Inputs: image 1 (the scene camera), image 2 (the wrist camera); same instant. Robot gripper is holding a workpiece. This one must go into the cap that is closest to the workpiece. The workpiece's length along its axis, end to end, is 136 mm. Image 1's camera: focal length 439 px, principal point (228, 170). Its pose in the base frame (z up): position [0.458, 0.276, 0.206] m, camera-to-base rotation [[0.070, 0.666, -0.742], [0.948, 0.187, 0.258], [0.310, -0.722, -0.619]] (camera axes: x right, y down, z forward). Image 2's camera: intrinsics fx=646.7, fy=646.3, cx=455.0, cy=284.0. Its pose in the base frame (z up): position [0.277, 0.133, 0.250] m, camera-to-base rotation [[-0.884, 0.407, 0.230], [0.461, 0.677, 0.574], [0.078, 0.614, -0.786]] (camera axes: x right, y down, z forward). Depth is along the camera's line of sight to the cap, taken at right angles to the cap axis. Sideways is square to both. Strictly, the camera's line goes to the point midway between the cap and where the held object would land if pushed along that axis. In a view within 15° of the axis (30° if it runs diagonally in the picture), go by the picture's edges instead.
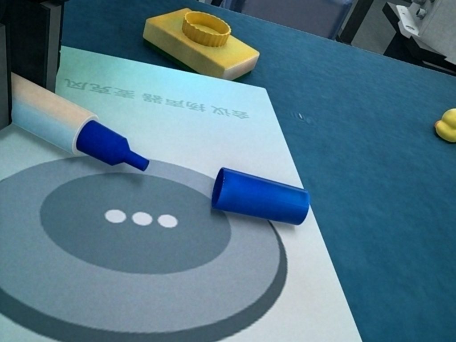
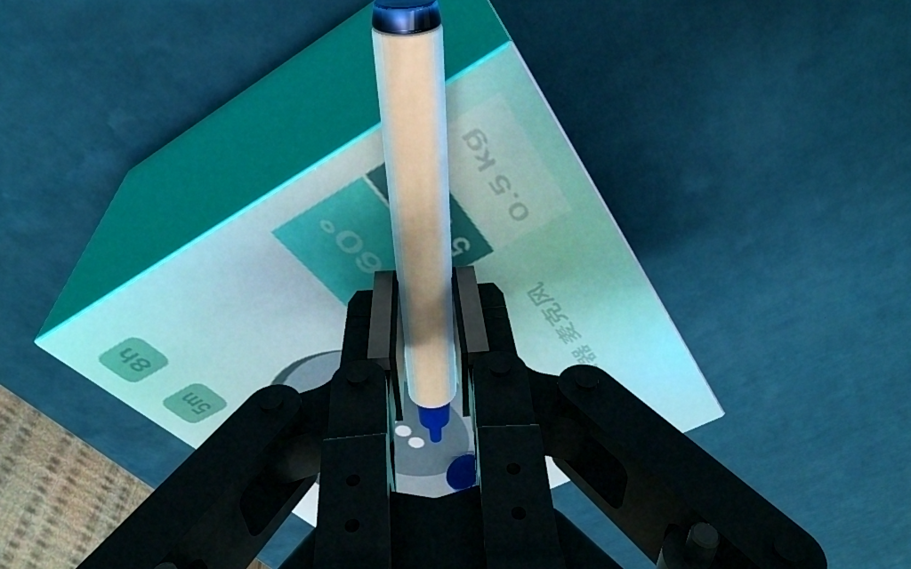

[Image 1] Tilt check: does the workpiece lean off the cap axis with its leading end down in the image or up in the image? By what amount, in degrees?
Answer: 13.5° down
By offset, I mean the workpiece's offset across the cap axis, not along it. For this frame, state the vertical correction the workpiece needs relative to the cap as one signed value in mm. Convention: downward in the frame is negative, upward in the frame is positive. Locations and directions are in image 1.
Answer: -1.5 mm
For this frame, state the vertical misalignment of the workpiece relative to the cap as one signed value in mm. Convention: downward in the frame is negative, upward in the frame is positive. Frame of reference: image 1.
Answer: +1.5 mm
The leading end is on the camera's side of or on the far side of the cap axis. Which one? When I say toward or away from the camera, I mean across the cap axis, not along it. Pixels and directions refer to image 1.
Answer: Camera's side
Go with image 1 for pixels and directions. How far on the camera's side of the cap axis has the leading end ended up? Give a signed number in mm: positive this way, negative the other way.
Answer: +1.3
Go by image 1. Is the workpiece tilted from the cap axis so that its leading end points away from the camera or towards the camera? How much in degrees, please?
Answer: 17.7° towards
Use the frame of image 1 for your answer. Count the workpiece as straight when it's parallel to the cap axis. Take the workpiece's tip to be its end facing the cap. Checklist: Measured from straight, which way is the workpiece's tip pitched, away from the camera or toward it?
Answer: The tip is pitched 17.7° toward the camera.
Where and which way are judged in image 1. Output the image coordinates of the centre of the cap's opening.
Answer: (217, 187)
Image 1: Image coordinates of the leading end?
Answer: (146, 165)
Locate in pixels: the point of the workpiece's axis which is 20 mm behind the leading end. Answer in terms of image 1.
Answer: (92, 138)
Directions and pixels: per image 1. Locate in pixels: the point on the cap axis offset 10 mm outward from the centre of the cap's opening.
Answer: (188, 180)
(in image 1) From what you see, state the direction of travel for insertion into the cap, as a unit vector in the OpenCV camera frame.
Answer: [0.95, 0.23, 0.21]
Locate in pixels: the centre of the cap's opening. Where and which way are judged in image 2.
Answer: (464, 471)
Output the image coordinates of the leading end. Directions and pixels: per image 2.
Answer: (435, 437)
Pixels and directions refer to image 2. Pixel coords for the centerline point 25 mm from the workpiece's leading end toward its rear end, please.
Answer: (432, 384)
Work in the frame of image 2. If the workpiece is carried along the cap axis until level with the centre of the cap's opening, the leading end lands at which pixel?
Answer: (464, 476)
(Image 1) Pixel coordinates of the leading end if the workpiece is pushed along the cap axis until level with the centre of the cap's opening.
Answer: (219, 183)
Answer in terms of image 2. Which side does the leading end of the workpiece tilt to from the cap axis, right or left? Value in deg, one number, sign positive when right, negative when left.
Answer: -20.5
